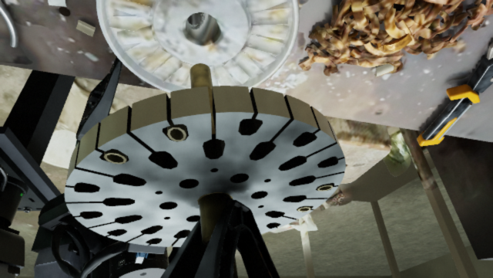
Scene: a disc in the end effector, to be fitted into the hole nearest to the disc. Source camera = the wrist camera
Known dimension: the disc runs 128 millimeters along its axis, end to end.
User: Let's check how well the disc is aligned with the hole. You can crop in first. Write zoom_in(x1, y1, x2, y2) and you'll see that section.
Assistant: zoom_in(100, 0, 270, 170)
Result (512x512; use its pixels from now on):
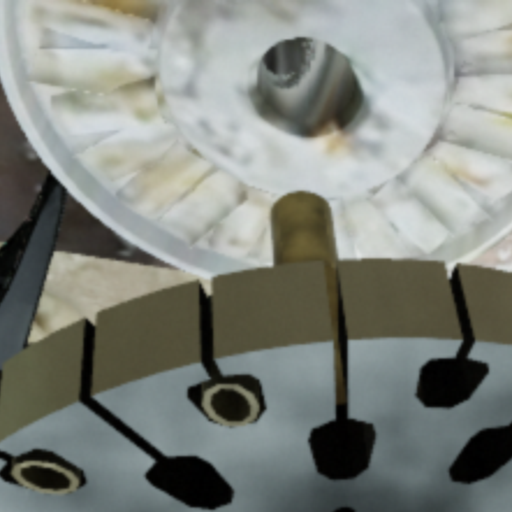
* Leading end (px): (300, 214)
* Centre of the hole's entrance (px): (305, 89)
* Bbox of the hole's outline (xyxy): [248, 38, 361, 135]
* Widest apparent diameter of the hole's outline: 114 px
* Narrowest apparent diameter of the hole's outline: 96 px
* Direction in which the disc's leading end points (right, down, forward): [-0.16, -0.80, 0.58]
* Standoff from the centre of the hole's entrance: 33.4 mm
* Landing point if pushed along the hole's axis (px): (307, 116)
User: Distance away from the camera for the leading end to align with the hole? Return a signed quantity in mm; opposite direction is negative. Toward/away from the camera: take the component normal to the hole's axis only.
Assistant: -7.0
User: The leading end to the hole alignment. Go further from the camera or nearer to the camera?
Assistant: Nearer
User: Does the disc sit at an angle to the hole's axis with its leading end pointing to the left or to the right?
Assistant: Left
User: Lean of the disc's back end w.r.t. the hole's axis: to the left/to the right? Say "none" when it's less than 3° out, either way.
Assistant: Right
